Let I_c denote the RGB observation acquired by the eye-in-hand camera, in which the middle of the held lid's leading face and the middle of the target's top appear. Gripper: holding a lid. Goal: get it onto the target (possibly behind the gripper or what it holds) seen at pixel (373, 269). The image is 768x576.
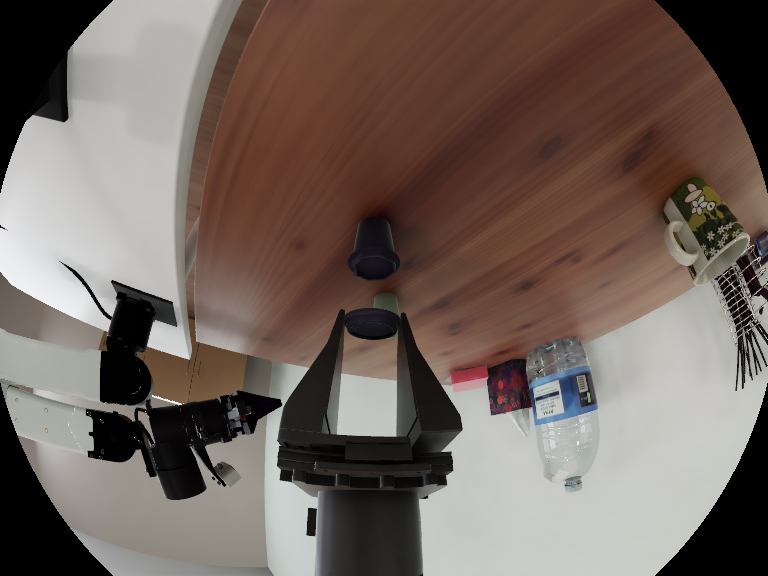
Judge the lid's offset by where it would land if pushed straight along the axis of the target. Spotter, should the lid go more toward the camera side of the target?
Yes

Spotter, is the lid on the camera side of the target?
No

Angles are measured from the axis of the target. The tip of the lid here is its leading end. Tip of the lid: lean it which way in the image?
Left

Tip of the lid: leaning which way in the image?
Right

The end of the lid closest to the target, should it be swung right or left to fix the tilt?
It should be swung left.

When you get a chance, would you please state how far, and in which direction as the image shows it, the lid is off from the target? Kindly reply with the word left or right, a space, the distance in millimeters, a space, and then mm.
left 1.0 mm
